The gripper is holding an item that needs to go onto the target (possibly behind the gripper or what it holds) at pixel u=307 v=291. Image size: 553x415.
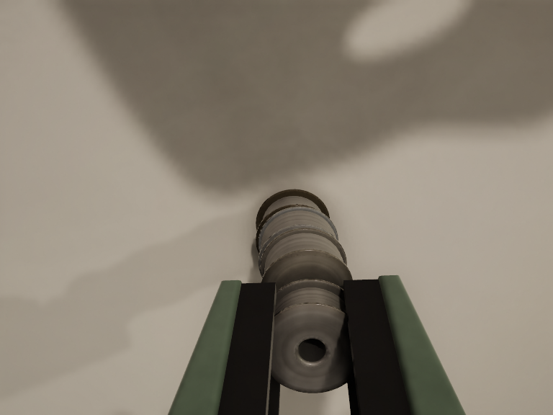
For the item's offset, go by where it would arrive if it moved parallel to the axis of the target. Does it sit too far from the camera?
Yes.
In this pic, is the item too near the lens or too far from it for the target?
Too far
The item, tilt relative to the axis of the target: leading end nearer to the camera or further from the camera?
Further
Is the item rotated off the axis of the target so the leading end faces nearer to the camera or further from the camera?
Further
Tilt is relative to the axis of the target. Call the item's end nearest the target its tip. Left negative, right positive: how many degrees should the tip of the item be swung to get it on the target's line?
-4°
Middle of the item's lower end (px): [311, 320]
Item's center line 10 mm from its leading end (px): [311, 346]
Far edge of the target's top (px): [312, 328]
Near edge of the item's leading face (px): [305, 277]
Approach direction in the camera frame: [-0.03, -0.44, 0.90]
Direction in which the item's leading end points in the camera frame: [0.05, -0.34, 0.94]
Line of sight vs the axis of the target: 36°
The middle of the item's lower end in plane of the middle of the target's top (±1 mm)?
No
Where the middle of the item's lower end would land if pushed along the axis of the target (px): [308, 305]
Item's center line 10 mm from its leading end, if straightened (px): [315, 350]
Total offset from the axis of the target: 3.9 mm
